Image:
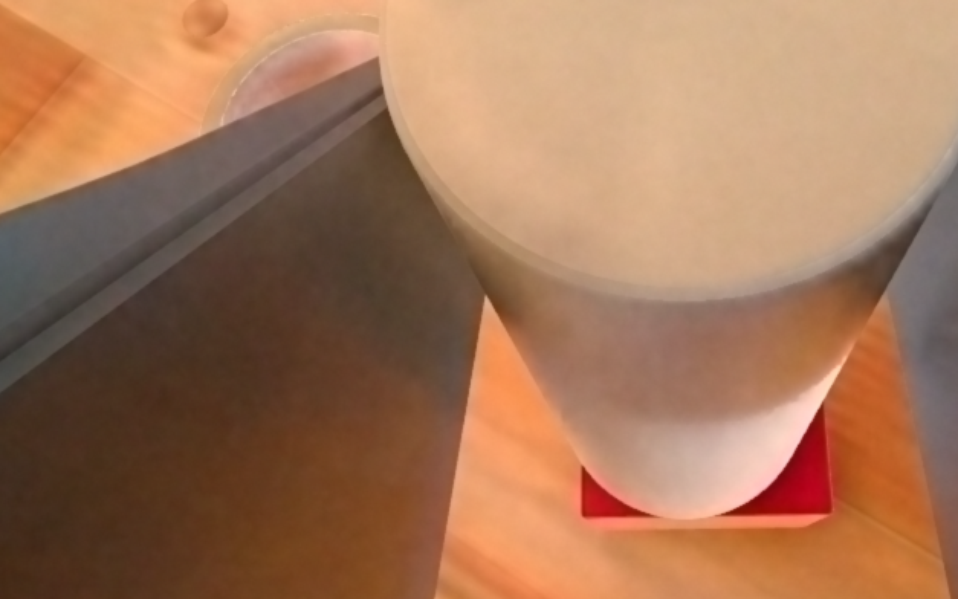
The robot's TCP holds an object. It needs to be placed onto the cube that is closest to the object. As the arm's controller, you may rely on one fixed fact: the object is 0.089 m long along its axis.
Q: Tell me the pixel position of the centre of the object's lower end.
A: (682, 386)
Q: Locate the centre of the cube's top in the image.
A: (702, 388)
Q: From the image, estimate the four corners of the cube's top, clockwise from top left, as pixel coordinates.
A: (581, 273), (814, 268), (836, 515), (579, 519)
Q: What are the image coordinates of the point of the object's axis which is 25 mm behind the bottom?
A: (682, 333)
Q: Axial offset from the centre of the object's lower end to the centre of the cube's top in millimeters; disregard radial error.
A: Can't tell exactly when looking along the axis: about 0 to 4 mm. A side view would settle it.
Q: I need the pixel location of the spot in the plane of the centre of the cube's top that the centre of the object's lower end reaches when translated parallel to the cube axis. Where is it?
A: (682, 389)
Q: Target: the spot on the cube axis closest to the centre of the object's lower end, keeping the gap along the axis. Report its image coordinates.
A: (702, 385)
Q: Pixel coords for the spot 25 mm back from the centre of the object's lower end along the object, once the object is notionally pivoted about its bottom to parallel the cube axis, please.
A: (682, 341)
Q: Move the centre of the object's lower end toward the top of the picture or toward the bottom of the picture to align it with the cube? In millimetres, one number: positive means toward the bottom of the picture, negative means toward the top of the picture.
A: 0
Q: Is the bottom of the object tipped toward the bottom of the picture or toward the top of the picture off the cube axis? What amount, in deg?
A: 2° down
